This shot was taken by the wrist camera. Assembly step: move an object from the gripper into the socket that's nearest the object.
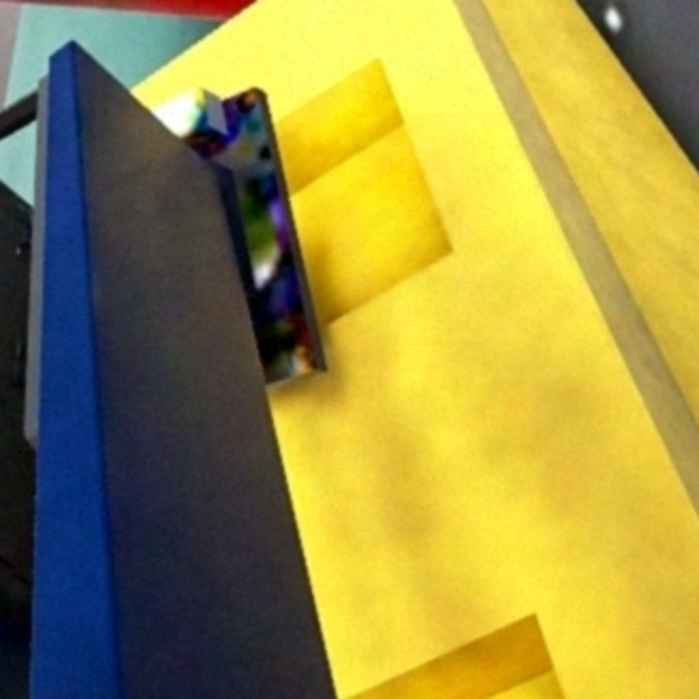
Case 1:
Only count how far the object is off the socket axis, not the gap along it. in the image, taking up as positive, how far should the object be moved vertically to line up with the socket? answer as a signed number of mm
+17.1 mm
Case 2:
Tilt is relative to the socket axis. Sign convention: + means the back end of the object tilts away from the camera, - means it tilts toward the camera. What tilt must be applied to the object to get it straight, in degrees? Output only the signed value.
+17
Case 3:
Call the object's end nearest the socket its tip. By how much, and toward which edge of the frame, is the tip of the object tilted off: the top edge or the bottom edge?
8° toward the top edge
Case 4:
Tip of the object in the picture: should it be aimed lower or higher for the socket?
lower
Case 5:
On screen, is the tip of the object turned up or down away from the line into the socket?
up
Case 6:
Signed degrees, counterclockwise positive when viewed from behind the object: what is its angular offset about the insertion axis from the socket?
-11
